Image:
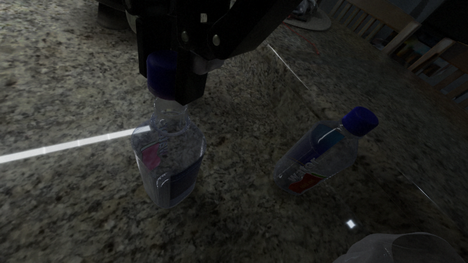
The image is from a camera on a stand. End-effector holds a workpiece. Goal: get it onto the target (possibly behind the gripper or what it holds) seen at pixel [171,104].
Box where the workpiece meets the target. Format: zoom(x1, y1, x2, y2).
zoom(130, 30, 230, 130)
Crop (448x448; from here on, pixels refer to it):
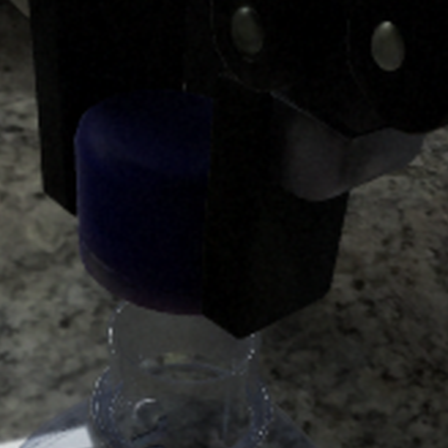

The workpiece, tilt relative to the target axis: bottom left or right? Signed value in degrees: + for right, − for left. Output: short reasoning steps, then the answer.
Bottom at [184, 257]
20 mm back along its center line: [189, 142]
If it were straight, that would be at [184, 149]
The difference has a component of 5.2 px right
At about 7.4 px/mm, that's 5.2 / 7.4 = 0.7 mm
Its rear end leans asin(0.7 / 20) = 2° that way, so its bottom points left
=> -2

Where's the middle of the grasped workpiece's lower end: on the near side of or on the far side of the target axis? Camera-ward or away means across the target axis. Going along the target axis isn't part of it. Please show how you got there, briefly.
Bottom at [184, 257], target at [186, 333]
Gap along the axis ≈ 13.3 mm
Pushed straight on, it lands at [184, 315]
Its miss has a component of 17.5 px to the far side
Scale that way ≈ 4.1 px/mm
Offset = 17.5 / 4.1 = 4.3 mm
=> Far side

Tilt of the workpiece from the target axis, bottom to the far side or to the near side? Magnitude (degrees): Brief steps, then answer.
Bottom at [184, 257]
20 mm back along its center line: [189, 142]
If it were straight, that would be at [184, 149]
The difference has a component of 7.9 px to the far side
At about 4.06 px/mm, that's 7.9 / 4.06 = 1.9 mm
Its rear end leans asin(1.9 / 20) = 5° that way, so its bottom points to the near side
=> Near side, 5 deg
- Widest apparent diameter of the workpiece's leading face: 203 px
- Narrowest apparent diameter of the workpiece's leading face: 111 px
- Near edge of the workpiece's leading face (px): [184, 317]
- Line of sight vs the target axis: 44 deg
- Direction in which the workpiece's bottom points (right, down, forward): [-0.28, 0.67, 0.69]
